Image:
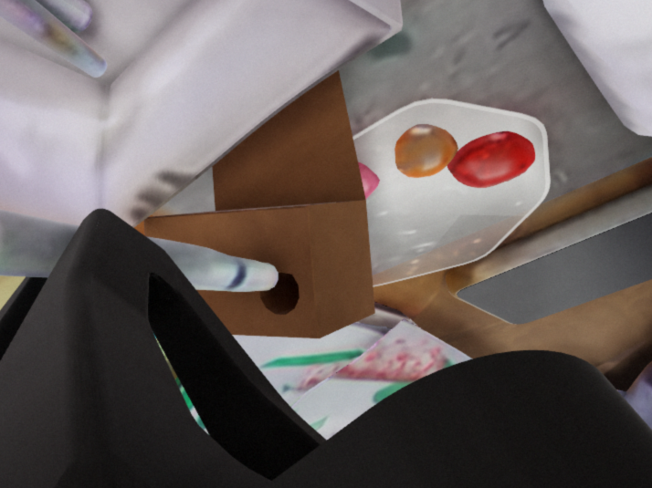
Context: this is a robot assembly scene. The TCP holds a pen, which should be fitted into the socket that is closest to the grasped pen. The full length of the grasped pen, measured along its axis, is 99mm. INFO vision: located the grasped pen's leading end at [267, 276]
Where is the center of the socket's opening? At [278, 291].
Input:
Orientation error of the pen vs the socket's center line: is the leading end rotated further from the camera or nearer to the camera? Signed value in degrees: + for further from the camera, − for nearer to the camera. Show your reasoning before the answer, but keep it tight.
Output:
Leading end at [267, 276]
50 mm back along its center line: [167, 264]
If it were straight, that would be at [130, 311]
The difference has a component of 42.2 px nearer to the camera
At about 4.22 px/mm, that's 42.2 / 4.22 = 10.0 mm
Its tail end leans asin(10.0 / 50) = 12° that way, so its leading end points further from the camera
Final answer: 12
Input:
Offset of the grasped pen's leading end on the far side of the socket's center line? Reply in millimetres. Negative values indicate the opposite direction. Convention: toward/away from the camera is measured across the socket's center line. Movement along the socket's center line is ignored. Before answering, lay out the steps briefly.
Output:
Leading end at [267, 276], socket at [278, 291]
Gap along the axis ≈ 1.7 mm
Pushed straight in, it lands at [271, 275]
Its miss has a component of 3.0 px further from the camera
Scale that way ≈ 3.51 px/mm
Offset = 3.0 / 3.51 = 0.9 mm
Final answer: 0.9
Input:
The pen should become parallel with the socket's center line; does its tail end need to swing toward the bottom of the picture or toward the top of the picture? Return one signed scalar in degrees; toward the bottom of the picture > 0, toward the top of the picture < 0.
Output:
7
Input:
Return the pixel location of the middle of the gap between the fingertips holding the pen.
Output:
[102, 254]
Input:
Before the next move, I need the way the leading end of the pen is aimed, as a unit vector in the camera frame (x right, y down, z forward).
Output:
[0.40, 0.15, 0.90]
